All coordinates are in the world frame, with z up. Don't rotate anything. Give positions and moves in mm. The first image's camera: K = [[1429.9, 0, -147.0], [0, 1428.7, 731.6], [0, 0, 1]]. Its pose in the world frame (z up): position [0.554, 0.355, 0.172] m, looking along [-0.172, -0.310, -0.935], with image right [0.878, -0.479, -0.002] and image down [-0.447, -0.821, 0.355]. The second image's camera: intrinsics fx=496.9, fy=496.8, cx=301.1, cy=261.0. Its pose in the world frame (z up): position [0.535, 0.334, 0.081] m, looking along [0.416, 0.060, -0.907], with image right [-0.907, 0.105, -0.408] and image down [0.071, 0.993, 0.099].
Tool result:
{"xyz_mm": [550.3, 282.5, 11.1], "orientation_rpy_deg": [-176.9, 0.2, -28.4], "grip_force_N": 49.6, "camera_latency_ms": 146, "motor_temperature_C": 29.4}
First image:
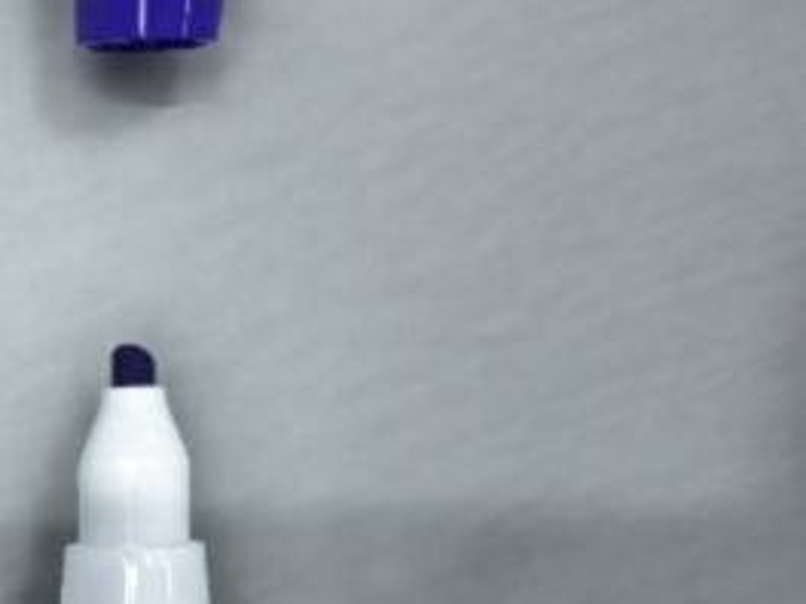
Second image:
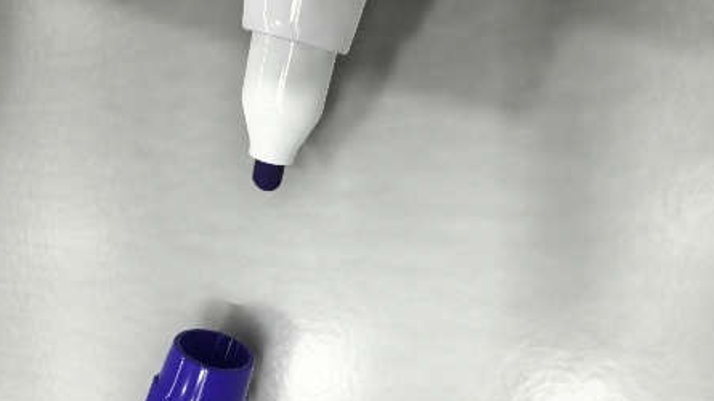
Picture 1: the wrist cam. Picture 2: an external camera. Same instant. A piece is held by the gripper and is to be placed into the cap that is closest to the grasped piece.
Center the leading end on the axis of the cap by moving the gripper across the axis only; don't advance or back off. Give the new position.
[550.6, 282.3, 9.5]
